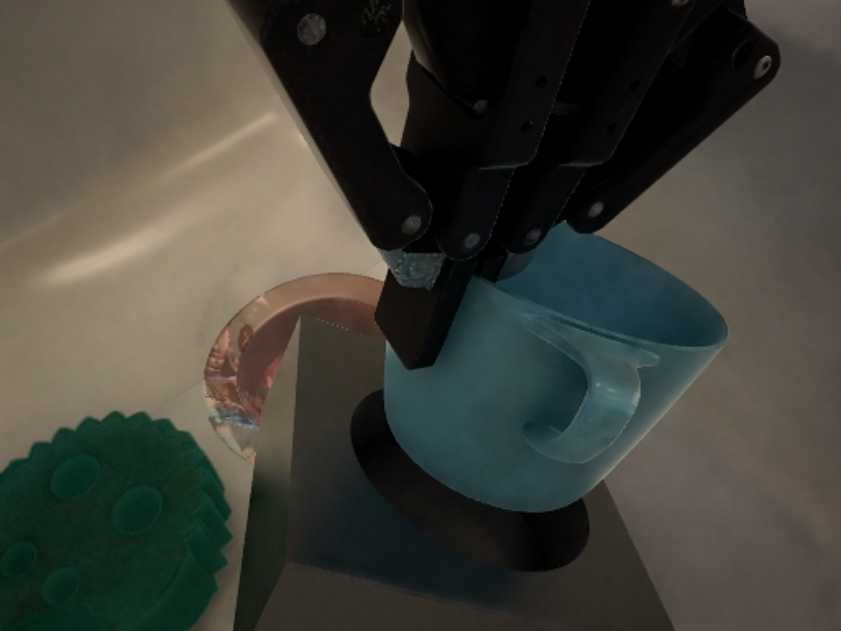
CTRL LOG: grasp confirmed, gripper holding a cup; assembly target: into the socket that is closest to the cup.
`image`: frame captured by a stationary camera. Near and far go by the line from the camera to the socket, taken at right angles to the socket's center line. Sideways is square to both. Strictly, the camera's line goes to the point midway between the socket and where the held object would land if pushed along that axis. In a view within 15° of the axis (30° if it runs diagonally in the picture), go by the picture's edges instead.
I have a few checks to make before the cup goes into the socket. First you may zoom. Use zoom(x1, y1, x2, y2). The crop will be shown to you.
zoom(260, 181, 710, 631)
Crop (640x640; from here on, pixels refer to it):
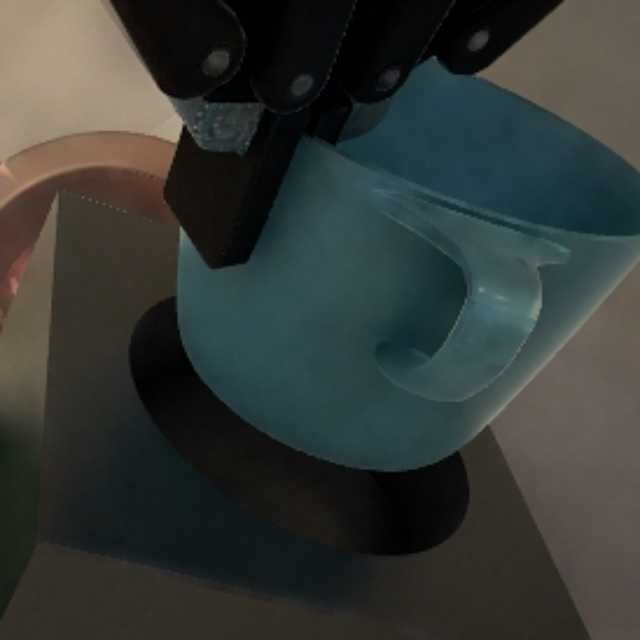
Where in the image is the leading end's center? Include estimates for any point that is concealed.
(317, 375)
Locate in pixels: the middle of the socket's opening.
(301, 407)
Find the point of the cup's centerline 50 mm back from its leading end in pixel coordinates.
(405, 178)
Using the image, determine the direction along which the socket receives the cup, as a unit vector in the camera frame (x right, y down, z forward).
[-0.40, 0.82, 0.40]
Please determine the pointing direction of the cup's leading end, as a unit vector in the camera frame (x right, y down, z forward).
[-0.33, 0.87, 0.37]
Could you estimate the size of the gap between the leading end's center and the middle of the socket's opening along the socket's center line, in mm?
6.2 mm
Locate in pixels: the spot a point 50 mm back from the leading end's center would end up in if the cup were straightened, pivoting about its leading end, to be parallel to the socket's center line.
(424, 189)
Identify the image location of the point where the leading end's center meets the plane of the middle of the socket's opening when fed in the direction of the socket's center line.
(305, 396)
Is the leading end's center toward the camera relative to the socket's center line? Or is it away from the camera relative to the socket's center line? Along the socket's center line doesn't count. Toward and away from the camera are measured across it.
away
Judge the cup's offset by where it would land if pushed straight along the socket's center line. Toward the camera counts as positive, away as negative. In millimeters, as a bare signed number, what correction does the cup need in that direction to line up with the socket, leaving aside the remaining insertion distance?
4.8
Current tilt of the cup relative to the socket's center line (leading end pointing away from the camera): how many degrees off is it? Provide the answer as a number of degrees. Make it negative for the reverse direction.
-0.7
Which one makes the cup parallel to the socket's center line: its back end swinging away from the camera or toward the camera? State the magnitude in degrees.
toward, 0.7°
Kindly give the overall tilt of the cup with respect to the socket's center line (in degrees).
5.1°
